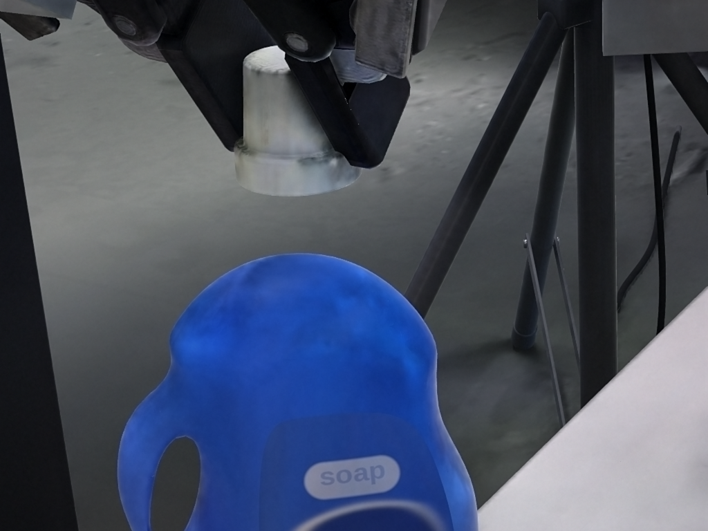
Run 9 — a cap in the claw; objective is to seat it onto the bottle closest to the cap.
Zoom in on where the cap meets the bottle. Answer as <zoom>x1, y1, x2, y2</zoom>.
<zoom>150, 30, 490, 370</zoom>
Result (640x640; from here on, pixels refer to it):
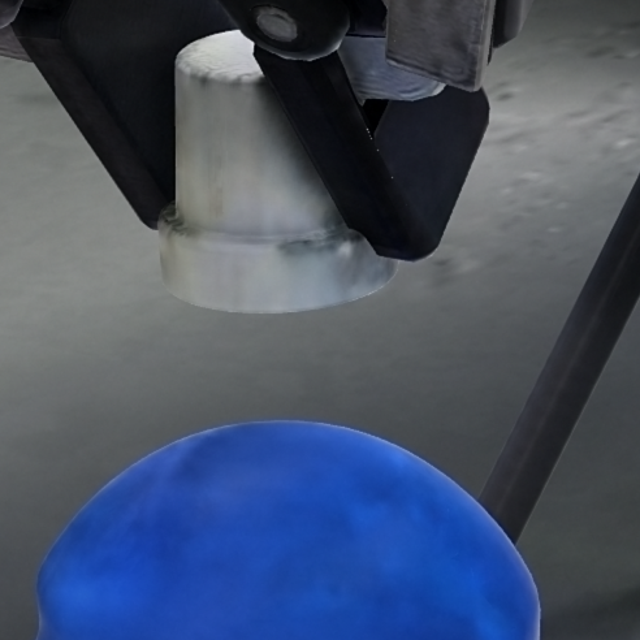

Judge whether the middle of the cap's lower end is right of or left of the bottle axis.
right

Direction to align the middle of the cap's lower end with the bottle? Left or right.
left

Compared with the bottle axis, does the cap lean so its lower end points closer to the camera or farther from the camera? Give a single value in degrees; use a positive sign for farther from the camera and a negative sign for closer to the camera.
-4

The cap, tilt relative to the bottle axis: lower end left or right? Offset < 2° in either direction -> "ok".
ok

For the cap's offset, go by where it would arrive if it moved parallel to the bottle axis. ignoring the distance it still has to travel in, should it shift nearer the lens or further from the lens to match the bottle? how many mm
further from the lens, 2.2 mm

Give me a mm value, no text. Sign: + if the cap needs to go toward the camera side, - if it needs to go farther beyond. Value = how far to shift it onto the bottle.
-2.2

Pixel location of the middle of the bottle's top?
(252, 441)

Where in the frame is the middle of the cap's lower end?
(280, 273)

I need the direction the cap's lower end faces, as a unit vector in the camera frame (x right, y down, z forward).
[0.05, 0.93, 0.37]

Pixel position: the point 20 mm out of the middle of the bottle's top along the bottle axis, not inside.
(238, 273)

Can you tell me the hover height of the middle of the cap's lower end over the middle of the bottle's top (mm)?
20.5 mm

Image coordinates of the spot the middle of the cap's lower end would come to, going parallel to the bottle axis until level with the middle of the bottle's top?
(294, 446)

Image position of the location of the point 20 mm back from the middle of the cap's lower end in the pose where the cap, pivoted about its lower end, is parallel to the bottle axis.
(266, 99)
